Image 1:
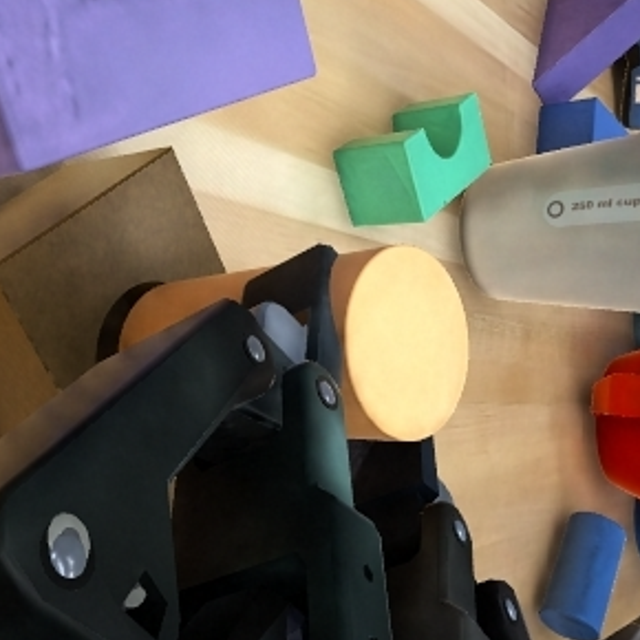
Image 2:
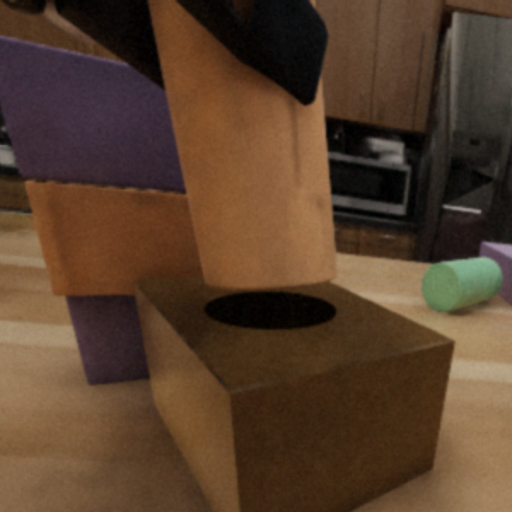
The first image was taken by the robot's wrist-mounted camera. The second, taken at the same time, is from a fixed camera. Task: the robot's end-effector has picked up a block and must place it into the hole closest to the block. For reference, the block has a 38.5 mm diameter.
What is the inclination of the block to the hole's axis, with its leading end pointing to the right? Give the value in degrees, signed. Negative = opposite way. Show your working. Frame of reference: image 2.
Leading end at (274, 279)
50 mm back along its center line: (248, 85)
If it were straight, that would be at (269, 84)
The difference has a component of 22.3 px to the left
At about 4.24 px/mm, that's 22.3 / 4.24 = 5.3 mm
Its rear end leans asin(5.3 / 50) = 6° that way, so its leading end points to the right
Answer: 6
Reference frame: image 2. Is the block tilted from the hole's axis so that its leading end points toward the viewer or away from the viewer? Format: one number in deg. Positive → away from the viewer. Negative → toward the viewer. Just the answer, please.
-6
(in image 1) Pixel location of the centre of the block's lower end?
(179, 354)
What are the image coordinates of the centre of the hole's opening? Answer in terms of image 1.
(154, 353)
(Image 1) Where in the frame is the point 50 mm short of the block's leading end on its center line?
(317, 346)
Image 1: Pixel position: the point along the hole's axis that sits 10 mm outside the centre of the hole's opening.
(180, 354)
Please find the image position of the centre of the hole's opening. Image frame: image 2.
(273, 308)
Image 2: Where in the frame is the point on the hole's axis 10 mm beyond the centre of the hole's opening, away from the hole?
(273, 276)
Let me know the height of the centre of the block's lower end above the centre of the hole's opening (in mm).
9.3 mm
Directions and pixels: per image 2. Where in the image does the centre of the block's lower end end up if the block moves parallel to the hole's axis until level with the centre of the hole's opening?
(275, 308)
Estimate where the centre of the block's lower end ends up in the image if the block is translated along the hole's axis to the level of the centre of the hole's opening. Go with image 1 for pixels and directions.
(156, 352)
